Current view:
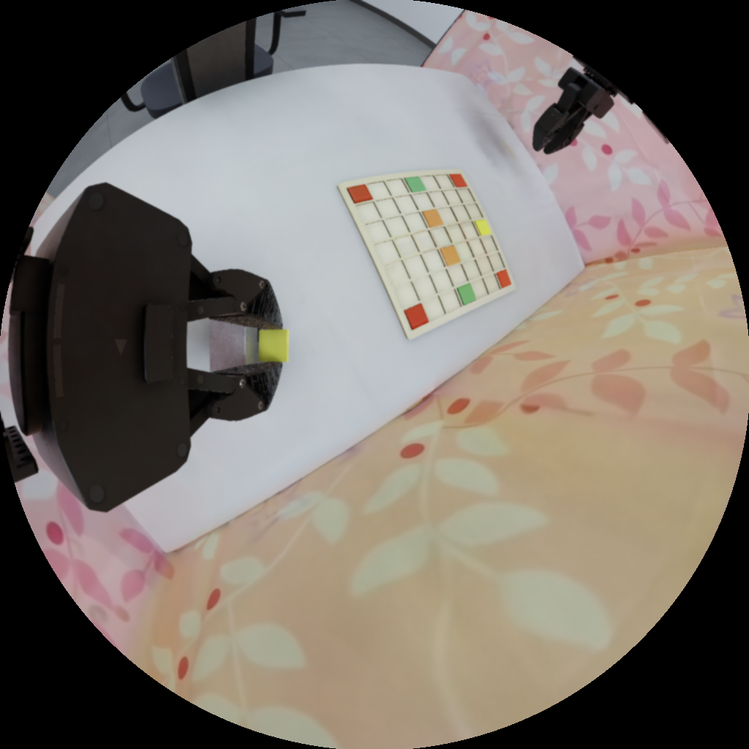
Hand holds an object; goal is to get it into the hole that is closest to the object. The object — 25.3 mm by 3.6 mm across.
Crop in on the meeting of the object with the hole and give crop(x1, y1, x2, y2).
crop(210, 280, 340, 410)
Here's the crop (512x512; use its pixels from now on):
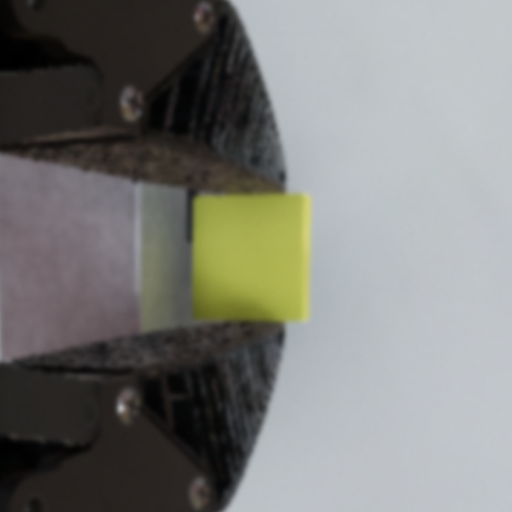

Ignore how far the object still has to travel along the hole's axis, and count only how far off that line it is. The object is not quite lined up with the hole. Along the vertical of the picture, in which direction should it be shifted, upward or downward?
Upward

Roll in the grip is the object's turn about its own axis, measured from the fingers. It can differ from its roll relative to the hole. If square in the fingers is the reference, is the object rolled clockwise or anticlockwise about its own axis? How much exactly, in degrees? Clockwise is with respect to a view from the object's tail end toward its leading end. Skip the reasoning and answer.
Clockwise, 1°

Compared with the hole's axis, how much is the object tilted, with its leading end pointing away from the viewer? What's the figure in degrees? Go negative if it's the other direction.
+1

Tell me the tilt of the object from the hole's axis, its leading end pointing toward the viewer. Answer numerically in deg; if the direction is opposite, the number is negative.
-1

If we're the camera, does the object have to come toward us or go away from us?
away from us

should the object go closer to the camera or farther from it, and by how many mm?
farther from the camera, 6.1 mm
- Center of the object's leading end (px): (196, 258)
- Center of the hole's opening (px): (192, 180)
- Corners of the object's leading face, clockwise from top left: (193, 196), (202, 197), (200, 319), (192, 319)
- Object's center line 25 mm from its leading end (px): (304, 257)
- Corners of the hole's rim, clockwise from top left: (188, 117), (199, 120), (197, 243), (186, 242)
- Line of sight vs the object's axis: 60°

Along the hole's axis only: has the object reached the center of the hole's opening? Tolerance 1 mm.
No
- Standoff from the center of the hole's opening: 4.0 mm
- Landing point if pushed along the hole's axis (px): (180, 258)
